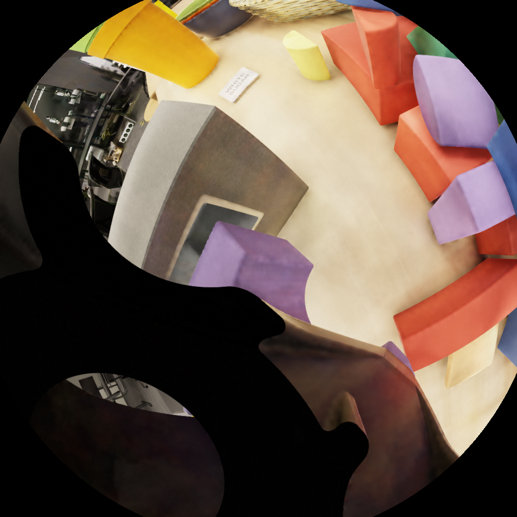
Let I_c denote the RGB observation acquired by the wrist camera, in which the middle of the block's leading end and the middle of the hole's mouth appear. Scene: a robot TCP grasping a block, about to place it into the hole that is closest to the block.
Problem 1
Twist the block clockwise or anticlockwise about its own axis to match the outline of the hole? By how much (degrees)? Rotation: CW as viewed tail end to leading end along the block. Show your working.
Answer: Across its leading end, its midline runs from (215, 305) to (257, 230)
Matched to the hole, that would run from (213, 305) to (259, 230)
So it's rolled about 3° anticlockwise
So: 3° clockwise
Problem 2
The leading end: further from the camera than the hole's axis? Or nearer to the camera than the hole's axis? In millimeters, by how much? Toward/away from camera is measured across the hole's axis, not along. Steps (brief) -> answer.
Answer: Leading end at (233, 271), hole at (213, 250)
Gap along the axis ≈ 15.0 mm
Pushed straight in, it lands at (212, 249)
Its miss has a component of 1.9 px nearer to the camera
Scale that way ≈ 1.24 px/mm
Offset = 1.9 / 1.24 = 1.5 mm
So: 1.5 mm nearer
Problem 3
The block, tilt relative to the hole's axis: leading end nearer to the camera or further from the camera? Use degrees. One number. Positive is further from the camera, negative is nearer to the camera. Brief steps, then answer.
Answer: If it were straight, the block would be seen about 65° from end-on
It's seen about 51° from end-on
Its tail end leans 65 - 51 = 14° nearer to the camera, so its leading end points further from the camera
So: 14
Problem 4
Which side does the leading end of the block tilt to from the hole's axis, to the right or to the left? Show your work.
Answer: Leading end at (233, 271)
10 mm back along its center line: (245, 288)
If it were straight, that would be at (250, 288)
The difference has a component of 3.5 px to the left
At about 2.61 px/mm, that's 3.5 / 2.61 = 1.3 mm
Its tail end leans asin(1.3 / 10) = 7° that way, so its leading end points to the right
So: Right
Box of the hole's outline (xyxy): [164, 202, 259, 289]
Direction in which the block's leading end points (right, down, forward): [-0.52, -0.60, 0.61]
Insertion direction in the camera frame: [-0.69, -0.62, 0.38]
